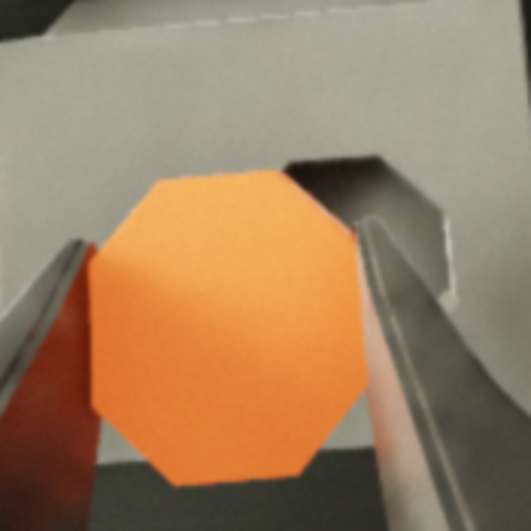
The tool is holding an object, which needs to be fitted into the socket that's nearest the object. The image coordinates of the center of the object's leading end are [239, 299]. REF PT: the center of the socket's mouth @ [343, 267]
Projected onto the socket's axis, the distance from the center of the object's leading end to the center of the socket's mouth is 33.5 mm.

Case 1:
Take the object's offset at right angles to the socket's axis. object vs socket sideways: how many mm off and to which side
11 mm, left
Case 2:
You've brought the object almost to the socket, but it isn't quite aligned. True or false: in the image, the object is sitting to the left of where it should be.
True
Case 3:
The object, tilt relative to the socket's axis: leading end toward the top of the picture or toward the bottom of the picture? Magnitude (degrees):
Down, 9 deg
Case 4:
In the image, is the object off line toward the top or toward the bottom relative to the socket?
Toward the top
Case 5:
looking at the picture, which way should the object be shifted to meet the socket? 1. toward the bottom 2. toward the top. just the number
1
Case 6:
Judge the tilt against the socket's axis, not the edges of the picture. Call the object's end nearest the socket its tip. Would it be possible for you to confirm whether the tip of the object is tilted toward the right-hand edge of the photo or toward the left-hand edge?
It is tilted toward the left-hand edge.
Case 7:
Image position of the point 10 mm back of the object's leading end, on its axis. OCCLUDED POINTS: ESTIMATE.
[233, 310]
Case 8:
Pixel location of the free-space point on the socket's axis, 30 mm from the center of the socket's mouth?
[335, 330]
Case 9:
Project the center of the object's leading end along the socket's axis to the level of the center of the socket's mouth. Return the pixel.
[268, 235]
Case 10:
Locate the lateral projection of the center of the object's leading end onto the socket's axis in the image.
[334, 340]
